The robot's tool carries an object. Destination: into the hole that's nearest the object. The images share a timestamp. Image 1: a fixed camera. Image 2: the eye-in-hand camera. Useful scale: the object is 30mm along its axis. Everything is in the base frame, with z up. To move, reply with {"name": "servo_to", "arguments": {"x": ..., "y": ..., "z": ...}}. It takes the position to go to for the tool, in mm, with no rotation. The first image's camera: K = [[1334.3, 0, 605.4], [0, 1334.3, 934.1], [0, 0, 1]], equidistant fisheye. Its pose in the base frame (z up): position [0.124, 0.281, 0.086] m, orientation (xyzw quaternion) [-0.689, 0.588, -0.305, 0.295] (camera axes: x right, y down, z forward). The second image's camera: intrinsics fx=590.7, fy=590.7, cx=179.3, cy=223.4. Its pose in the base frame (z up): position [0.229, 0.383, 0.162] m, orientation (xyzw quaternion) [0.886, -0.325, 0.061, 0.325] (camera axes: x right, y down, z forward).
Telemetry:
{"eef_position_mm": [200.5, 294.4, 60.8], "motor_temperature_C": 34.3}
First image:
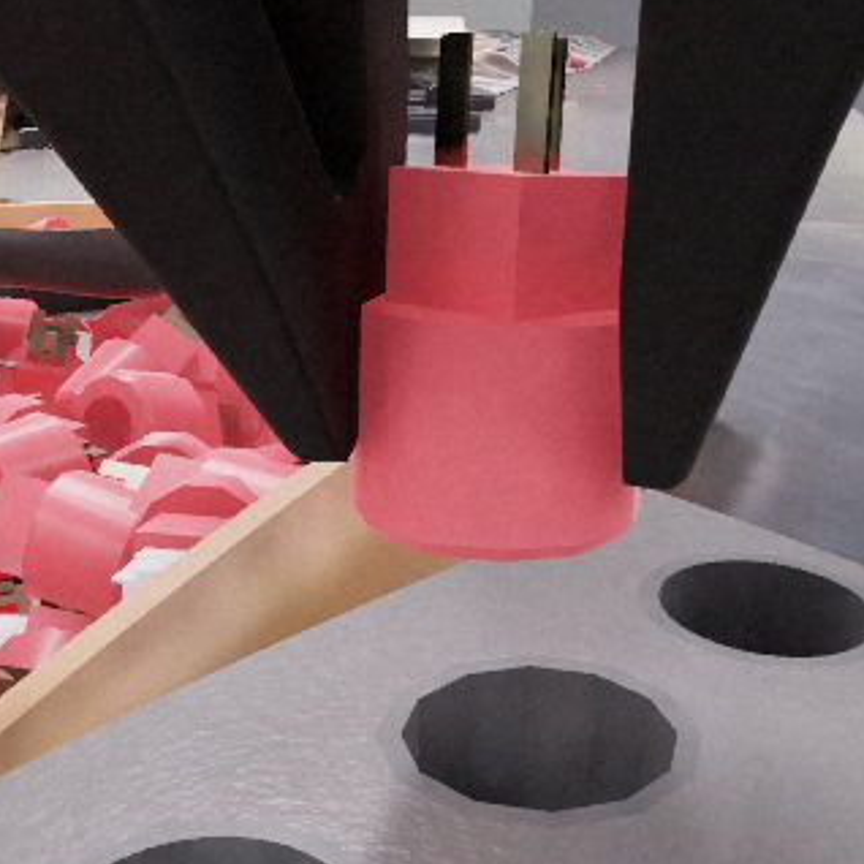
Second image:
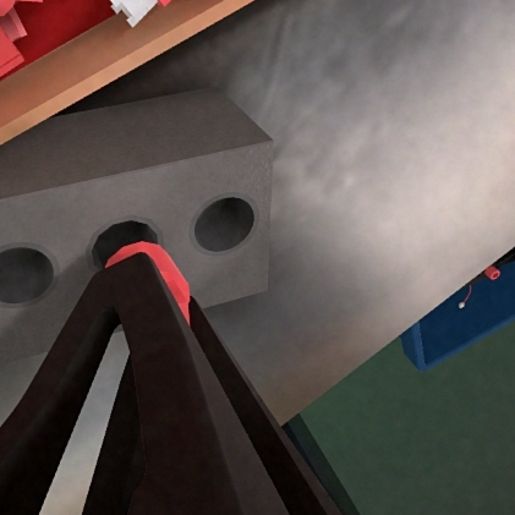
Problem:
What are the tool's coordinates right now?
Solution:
[200.5, 294.4, 60.8]
